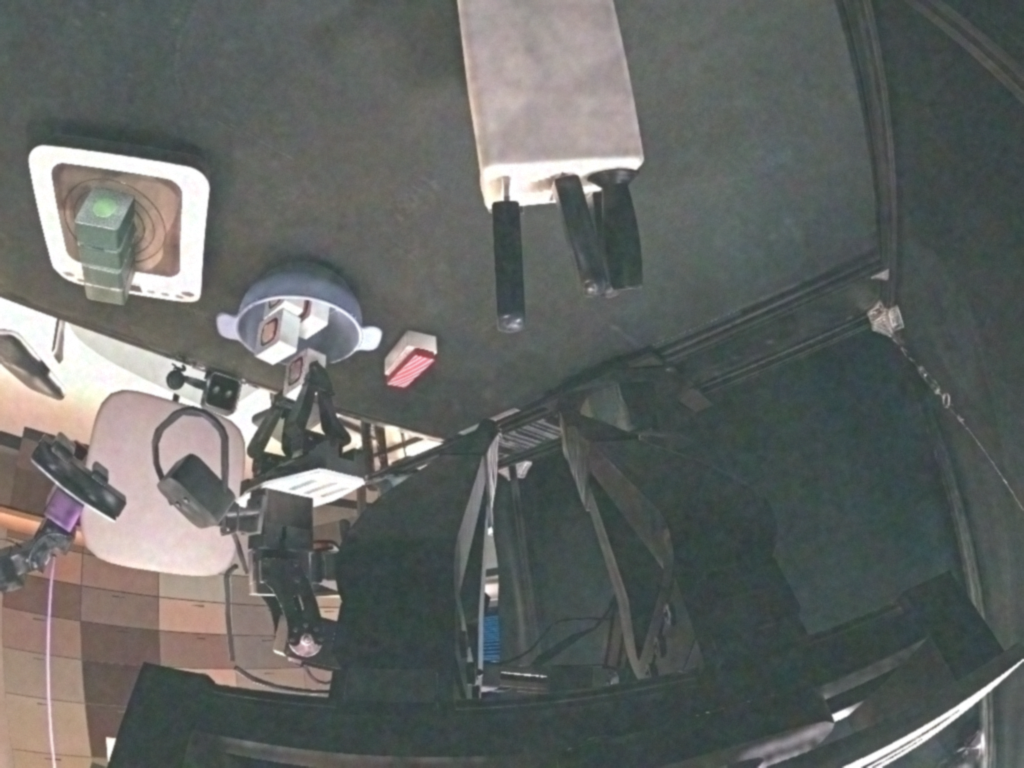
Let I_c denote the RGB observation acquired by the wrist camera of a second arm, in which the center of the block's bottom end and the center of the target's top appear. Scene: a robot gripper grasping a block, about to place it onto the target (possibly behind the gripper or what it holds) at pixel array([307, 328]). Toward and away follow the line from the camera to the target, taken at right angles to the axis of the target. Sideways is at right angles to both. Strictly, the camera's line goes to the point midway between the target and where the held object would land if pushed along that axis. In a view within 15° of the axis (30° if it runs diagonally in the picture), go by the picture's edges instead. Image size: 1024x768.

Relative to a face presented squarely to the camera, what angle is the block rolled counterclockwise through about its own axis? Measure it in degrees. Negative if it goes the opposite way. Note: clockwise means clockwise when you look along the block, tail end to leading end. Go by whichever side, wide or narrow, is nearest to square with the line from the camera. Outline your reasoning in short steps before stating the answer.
Across its leading end, its midline runs from (297, 353) to (315, 361)
Square to the camera, that would run from (295, 356) to (317, 358)
So it's rolled about 30° clockwise
Answer: -30
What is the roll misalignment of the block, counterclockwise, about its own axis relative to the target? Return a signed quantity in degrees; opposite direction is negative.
1
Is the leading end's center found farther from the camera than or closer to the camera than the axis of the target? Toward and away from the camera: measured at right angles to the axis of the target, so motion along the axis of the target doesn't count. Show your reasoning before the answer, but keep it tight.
Leading end at (306, 357), target at (307, 328)
Gap along the axis ≈ 25.4 mm
Pushed straight on, it lands at (308, 334)
Its miss has a component of 5.6 px farther from the camera
Scale that way ≈ 0.57 px/mm
Offset = 5.6 / 0.57 = 9.8 mm
Answer: farther
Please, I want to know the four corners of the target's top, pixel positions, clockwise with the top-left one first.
(287, 332), (309, 316), (327, 324), (305, 340)
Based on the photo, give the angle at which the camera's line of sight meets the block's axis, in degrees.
60°
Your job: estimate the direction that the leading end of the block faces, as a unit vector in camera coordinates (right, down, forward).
[-0.11, -0.89, 0.44]
